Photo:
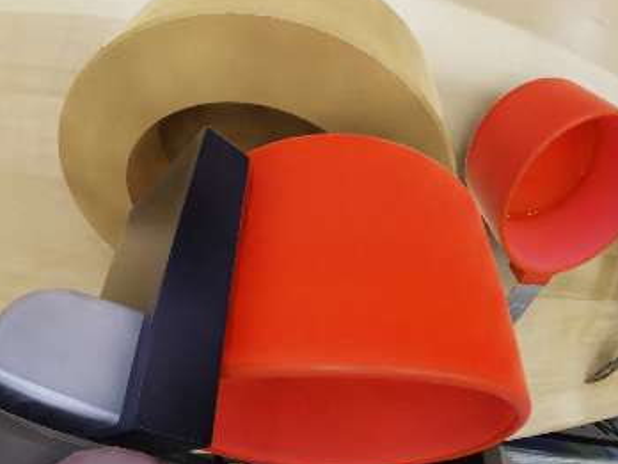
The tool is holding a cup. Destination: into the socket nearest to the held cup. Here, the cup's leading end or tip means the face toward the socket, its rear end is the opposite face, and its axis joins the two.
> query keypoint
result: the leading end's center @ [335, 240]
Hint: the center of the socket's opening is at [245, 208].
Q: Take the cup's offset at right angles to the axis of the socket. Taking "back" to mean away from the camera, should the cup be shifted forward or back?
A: back
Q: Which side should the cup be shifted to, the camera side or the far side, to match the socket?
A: The far side, 8.2 mm.
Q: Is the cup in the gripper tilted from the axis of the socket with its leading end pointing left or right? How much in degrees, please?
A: 1° left
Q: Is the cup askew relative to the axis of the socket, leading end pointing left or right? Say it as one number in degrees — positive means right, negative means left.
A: -1
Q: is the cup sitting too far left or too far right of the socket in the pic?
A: too far right
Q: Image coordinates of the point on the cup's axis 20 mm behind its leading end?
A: [333, 343]
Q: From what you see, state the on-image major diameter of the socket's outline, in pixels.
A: 251
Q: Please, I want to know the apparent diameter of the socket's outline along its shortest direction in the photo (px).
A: 172
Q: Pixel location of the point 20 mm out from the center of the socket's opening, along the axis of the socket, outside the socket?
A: [226, 289]
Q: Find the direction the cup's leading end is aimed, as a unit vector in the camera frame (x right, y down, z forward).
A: [0.05, -0.74, 0.67]
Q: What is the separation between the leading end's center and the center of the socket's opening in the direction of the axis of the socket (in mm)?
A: 11.6
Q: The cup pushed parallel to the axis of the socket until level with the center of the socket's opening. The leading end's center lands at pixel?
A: [338, 194]
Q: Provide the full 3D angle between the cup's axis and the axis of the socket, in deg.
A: 2
